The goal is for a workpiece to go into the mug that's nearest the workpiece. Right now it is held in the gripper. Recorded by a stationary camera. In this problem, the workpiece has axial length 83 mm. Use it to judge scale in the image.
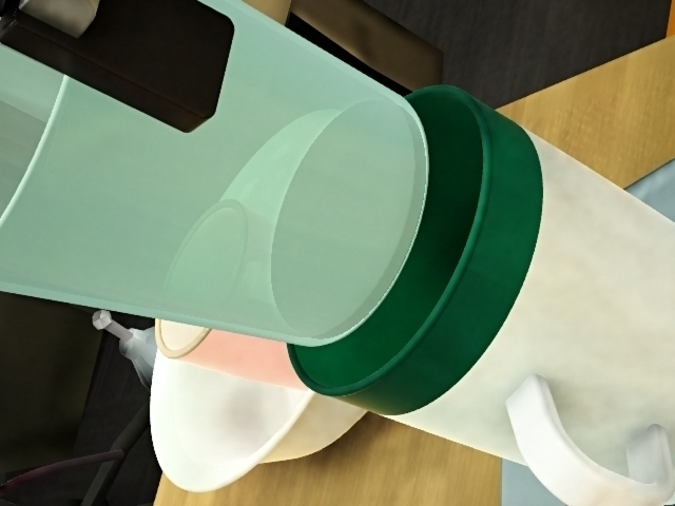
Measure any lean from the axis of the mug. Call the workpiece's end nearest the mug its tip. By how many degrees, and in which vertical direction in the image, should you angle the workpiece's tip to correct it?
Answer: 5° down
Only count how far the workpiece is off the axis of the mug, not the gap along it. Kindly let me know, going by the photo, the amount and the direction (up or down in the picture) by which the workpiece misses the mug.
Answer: Up, 0.7 mm
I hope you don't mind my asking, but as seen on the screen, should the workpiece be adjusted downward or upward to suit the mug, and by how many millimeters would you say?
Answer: Downward, 0.7 mm
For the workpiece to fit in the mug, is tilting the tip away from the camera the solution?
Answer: No
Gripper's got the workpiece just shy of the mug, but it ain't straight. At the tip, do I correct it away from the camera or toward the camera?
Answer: Toward
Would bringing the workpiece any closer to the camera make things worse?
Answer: No
